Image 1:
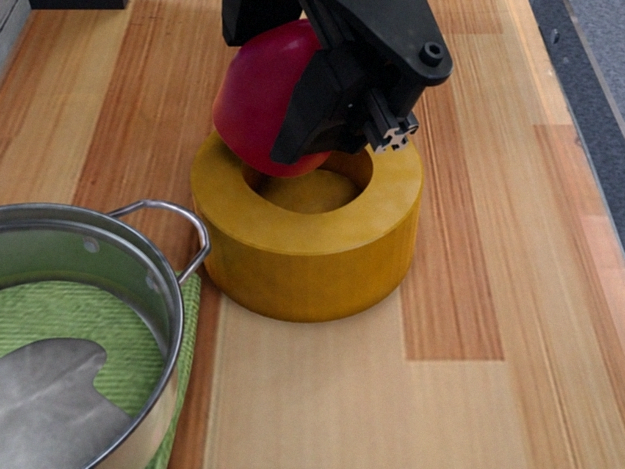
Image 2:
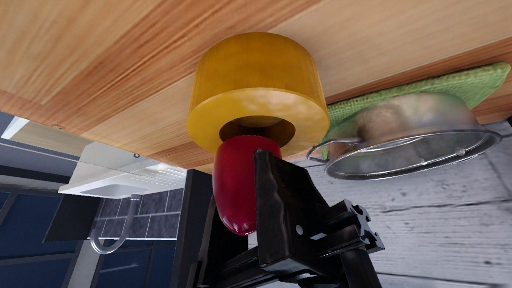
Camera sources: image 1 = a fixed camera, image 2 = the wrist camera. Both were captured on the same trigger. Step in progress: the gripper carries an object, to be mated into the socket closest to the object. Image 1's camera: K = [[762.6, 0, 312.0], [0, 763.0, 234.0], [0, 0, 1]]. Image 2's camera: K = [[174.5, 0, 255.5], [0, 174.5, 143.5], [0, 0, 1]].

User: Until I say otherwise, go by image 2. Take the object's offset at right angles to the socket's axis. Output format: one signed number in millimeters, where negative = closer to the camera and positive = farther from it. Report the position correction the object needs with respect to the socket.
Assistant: -15.7

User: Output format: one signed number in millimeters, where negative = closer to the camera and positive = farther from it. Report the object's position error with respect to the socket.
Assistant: 15.7

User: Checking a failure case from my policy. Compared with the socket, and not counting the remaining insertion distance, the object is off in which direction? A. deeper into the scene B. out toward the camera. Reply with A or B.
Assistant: A

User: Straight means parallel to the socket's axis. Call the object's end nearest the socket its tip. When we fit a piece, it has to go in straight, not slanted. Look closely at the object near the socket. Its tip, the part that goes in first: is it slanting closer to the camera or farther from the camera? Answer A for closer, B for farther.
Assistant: B

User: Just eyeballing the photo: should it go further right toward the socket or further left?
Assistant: It should go further right.

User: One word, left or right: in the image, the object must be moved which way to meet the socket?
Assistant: right

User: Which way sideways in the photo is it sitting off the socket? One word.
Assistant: left
